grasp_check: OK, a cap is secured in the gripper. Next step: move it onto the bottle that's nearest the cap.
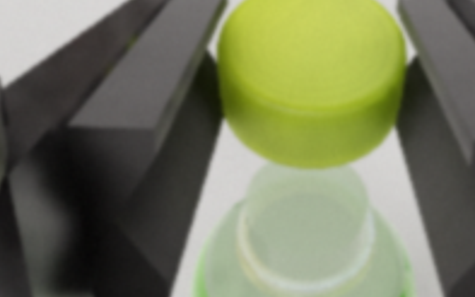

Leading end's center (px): [311, 95]
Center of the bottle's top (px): [307, 201]
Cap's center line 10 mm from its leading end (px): [312, 54]
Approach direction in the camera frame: [-0.06, 0.52, 0.85]
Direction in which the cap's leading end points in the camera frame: [-0.06, 0.52, 0.85]
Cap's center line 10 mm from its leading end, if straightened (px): [312, 54]
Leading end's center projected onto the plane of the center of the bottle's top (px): [308, 189]

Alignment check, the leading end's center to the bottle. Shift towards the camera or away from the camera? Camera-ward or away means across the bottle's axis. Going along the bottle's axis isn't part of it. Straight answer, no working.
Towards
